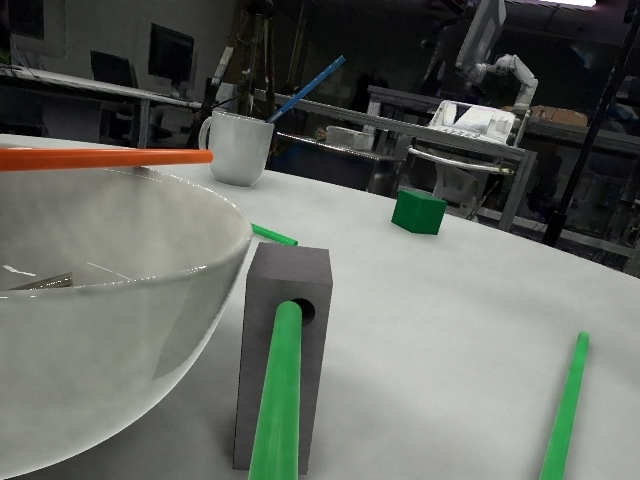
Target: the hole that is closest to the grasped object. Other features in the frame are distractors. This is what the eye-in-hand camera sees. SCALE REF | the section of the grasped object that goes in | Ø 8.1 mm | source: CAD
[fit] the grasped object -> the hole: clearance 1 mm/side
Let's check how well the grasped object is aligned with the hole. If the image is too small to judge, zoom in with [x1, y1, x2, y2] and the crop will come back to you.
[230, 260, 330, 360]
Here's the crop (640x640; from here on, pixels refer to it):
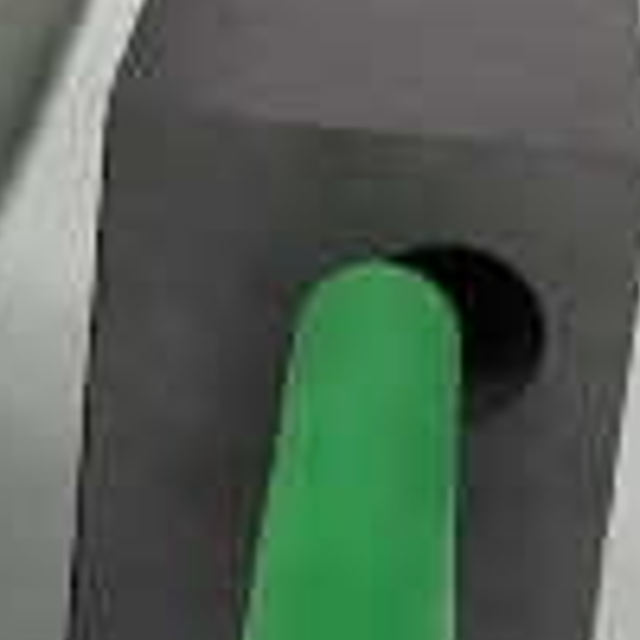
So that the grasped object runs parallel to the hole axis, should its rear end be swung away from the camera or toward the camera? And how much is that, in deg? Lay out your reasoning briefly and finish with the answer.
Leading end at (377, 338)
20 mm back along its center line: (359, 533)
If it were straight, that would be at (355, 553)
The difference has a component of 19.8 px toward the camera
At about 20.89 px/mm, that's 19.8 / 20.89 = 0.9 mm
Its rear end leans asin(0.9 / 20) = 3° that way, so its leading end points away from the camera
So: away, 3°
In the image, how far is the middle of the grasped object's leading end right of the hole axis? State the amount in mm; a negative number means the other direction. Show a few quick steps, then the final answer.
Leading end at (377, 338), hole at (444, 337)
Gap along the axis ≈ 0.5 mm
Pushed straight in, it lands at (378, 333)
Its miss has a component of 66.4 px left
Scale that way ≈ 20.15 px/mm
Offset = 66.4 / 20.15 = 3.3 mm
So: -3.3
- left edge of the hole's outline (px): (341, 330)
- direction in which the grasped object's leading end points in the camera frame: [-0.03, -0.25, 0.97]
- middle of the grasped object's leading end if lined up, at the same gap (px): (444, 342)
